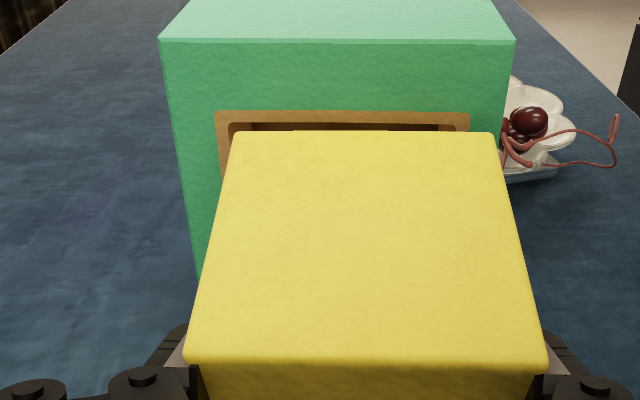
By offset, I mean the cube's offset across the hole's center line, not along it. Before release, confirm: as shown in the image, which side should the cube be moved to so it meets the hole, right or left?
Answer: Left
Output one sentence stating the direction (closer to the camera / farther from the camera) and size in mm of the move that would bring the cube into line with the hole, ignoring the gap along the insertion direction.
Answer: Move it 10.4 mm farther from the camera.
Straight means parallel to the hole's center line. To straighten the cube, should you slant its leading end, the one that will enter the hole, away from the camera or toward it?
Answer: away
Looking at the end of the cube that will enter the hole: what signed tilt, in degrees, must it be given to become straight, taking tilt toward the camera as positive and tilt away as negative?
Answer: -10°
